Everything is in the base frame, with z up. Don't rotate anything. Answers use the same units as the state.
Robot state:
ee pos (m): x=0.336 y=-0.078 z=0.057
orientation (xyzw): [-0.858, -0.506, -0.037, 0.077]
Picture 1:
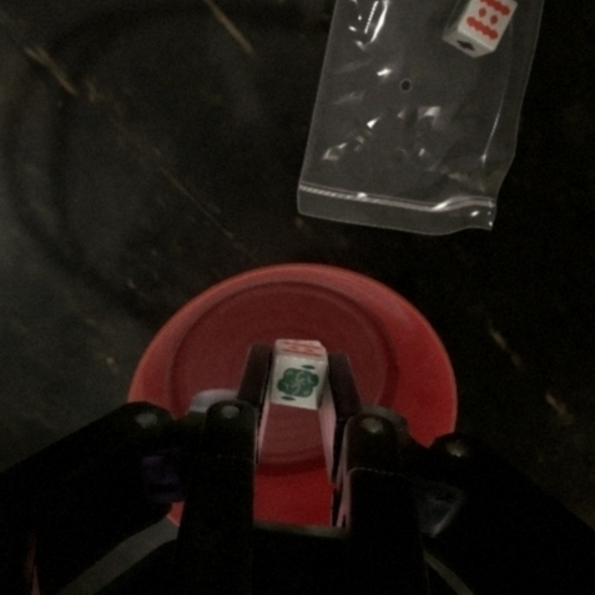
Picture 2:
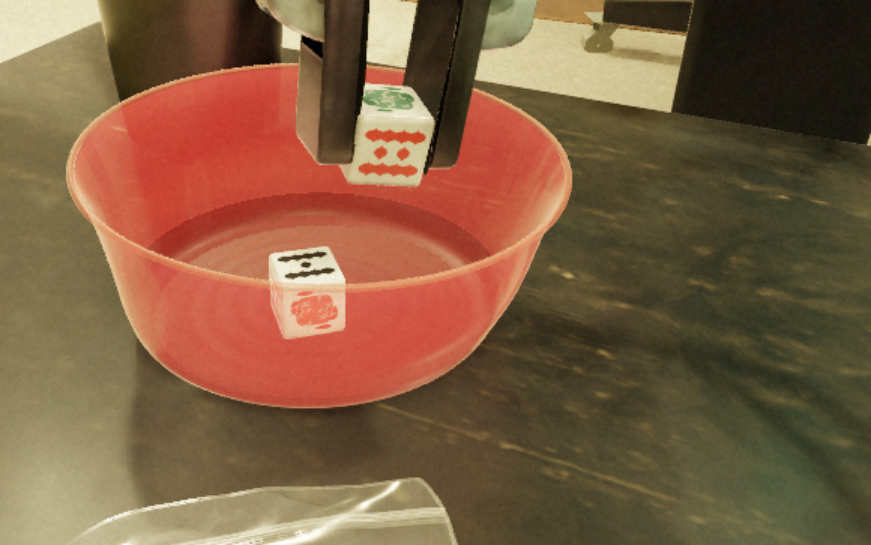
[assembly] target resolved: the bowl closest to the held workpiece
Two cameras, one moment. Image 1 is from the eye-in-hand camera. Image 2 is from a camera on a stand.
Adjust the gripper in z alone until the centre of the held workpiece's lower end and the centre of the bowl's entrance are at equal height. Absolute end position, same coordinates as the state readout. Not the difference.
x=0.336 y=-0.078 z=0.049
